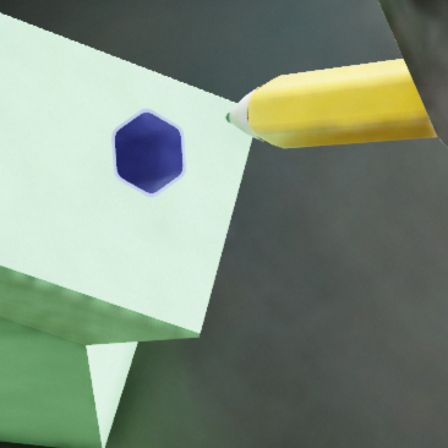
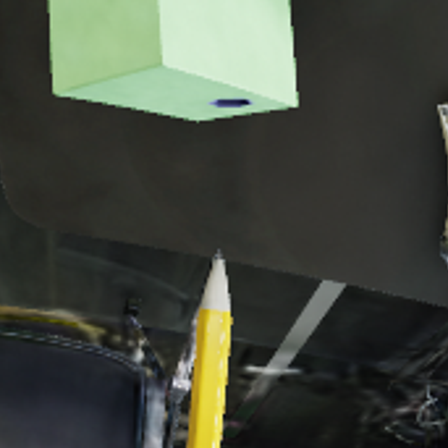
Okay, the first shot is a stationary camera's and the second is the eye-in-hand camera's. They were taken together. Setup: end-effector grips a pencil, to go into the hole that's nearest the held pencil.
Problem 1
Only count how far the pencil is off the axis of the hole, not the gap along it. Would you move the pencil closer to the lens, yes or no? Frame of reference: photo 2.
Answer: No

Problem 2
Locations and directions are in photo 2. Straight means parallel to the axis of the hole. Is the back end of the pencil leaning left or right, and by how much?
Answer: Left, 6°

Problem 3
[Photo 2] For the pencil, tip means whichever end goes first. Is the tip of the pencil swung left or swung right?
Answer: It's swung right.

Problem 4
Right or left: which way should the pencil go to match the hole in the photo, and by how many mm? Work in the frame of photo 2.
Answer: Right, 4.1 mm
